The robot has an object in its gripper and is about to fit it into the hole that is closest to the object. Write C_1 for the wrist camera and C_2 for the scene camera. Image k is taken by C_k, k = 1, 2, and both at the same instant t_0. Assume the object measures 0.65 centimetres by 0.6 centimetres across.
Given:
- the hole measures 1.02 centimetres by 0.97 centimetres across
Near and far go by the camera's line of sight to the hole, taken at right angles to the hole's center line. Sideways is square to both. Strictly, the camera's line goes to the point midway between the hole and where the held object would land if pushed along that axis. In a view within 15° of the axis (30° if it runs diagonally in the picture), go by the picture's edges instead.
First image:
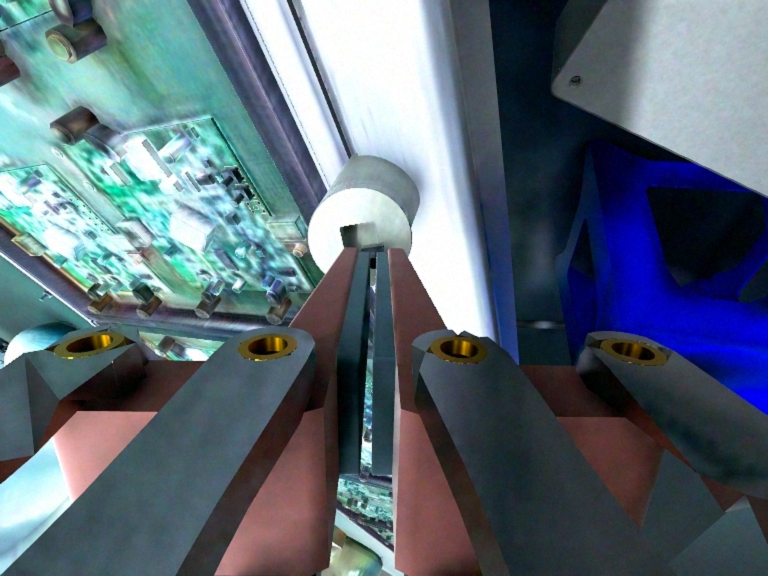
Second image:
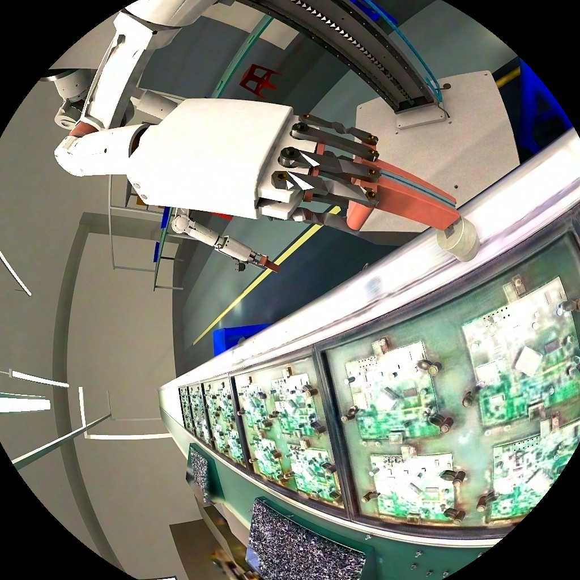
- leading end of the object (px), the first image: x=374, y=252
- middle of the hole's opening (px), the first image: x=360, y=240
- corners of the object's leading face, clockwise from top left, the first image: x=361, y=245, x=383, y=241, x=386, y=259, x=364, y=262
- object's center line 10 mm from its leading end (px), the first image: x=373, y=262
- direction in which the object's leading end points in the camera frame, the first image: [-0.01, -0.36, 0.93]
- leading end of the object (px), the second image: x=450, y=223
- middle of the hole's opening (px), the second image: x=449, y=230
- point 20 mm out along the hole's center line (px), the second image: x=430, y=220
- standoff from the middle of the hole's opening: 1.1 mm
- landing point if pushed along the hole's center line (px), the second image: x=451, y=224
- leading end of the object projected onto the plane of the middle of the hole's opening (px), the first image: x=374, y=251
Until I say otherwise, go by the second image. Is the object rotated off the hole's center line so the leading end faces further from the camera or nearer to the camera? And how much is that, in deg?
Hard to tell from this view: somewhere between 33 degrees nearer and 3 degrees further. A closer look or another angle would help.
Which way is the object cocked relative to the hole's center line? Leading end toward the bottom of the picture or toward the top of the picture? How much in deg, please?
Unclear from this view: probably between 31 degrees up and 5 degrees down. I'd look again from closer, or from another side.
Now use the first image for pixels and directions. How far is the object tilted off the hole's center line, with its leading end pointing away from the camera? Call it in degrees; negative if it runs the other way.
2
